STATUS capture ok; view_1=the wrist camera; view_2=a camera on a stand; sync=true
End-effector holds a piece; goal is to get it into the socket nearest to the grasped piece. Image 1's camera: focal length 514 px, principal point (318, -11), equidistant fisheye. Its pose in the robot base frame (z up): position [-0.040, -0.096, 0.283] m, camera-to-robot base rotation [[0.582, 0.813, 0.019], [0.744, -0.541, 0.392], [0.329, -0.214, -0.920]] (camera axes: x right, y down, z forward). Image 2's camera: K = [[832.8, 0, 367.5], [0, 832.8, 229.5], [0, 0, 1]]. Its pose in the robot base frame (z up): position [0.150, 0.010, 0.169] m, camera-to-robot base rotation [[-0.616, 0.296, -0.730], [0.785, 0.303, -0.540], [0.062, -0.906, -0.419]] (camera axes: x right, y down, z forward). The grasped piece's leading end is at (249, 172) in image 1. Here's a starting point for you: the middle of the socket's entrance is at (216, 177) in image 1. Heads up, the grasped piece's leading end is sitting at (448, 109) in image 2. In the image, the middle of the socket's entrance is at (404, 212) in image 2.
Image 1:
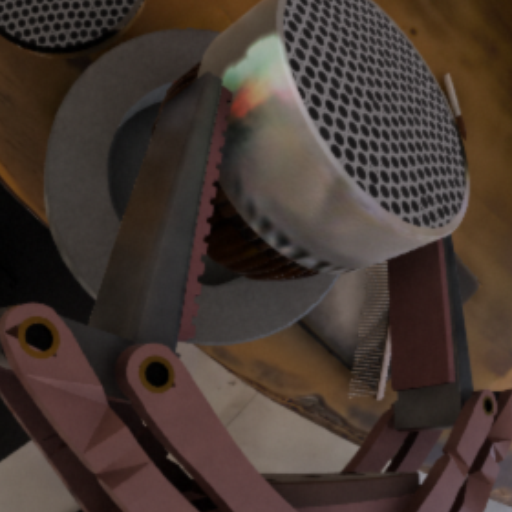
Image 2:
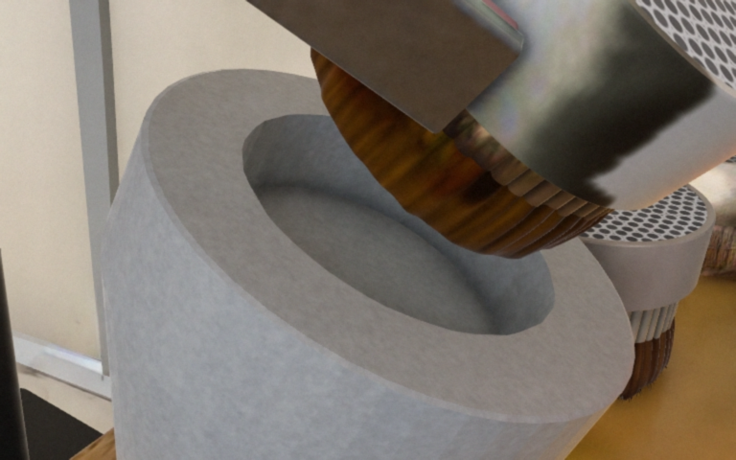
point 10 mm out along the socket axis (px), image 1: (225, 171)
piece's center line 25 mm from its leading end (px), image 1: (303, 141)
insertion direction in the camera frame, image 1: [-0.49, 0.51, 0.71]
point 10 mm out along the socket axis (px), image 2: (424, 178)
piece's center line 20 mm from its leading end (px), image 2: (513, 53)
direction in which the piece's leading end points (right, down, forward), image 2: [-0.60, 0.47, 0.64]
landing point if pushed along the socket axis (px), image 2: (390, 210)
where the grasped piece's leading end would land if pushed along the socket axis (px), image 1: (220, 188)
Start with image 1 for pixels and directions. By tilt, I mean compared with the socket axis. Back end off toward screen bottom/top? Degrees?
Toward screen top, 12°
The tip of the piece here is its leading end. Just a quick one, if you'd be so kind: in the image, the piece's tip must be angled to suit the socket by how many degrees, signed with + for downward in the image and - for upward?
-12°
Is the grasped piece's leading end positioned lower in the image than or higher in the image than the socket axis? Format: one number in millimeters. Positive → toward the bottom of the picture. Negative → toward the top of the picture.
4
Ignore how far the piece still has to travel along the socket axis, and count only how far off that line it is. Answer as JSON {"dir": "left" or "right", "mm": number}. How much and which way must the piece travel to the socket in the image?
{"dir": "left", "mm": 2}
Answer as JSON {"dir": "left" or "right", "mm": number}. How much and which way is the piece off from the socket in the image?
{"dir": "right", "mm": 2}
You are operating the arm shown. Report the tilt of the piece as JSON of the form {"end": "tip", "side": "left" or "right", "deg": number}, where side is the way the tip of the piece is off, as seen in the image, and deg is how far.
{"end": "tip", "side": "left", "deg": 18}
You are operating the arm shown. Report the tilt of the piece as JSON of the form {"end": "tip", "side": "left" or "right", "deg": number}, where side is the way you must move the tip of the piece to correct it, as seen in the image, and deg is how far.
{"end": "tip", "side": "right", "deg": 18}
